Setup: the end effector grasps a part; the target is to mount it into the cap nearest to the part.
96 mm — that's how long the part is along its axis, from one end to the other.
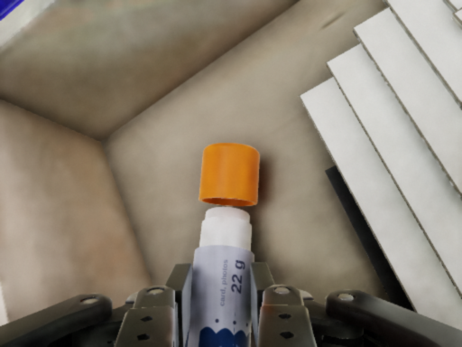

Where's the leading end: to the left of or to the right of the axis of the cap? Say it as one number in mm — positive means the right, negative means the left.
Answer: 0.2
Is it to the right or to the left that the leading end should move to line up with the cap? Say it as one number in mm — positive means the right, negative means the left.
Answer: -0.2
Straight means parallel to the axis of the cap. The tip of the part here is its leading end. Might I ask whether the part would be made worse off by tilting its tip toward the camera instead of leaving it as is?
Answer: No
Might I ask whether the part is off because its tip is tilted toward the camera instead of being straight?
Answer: No
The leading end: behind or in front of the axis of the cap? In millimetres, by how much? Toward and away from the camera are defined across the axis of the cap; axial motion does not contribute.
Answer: Hard to tell from this view: probably between 7.0 mm in front and 7.0 mm behind. A closer look or another angle would help.
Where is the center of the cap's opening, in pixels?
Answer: [228, 202]
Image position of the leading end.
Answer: [227, 215]
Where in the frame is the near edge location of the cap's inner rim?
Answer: [228, 198]
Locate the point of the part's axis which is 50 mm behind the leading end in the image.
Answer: [218, 330]
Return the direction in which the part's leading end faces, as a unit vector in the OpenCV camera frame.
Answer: [0.07, -0.89, 0.45]
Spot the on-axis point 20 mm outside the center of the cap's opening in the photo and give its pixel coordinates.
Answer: [225, 246]
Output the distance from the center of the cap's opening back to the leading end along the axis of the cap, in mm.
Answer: 5.5 mm
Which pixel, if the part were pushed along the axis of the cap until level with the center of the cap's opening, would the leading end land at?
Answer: [228, 203]
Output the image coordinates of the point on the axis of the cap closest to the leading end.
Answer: [227, 214]
